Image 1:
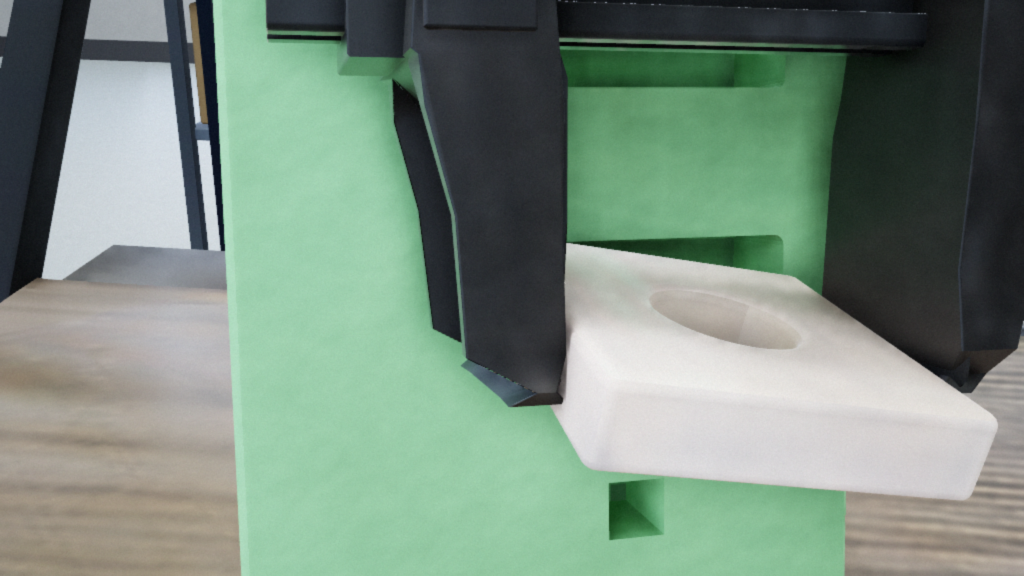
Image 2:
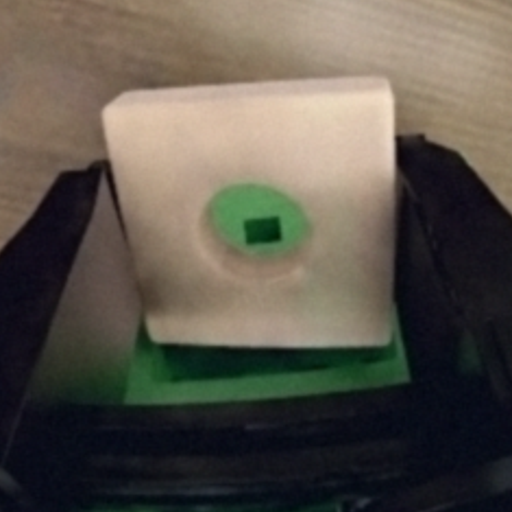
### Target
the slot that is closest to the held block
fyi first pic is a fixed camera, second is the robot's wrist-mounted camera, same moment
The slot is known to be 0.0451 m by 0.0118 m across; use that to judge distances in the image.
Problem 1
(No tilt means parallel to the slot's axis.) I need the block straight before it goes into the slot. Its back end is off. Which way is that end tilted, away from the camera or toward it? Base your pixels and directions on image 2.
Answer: Away from the camera.
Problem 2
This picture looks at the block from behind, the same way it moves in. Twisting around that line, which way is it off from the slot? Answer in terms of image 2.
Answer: Clockwise.
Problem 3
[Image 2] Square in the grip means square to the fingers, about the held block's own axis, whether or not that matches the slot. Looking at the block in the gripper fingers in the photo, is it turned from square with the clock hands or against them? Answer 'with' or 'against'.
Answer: with
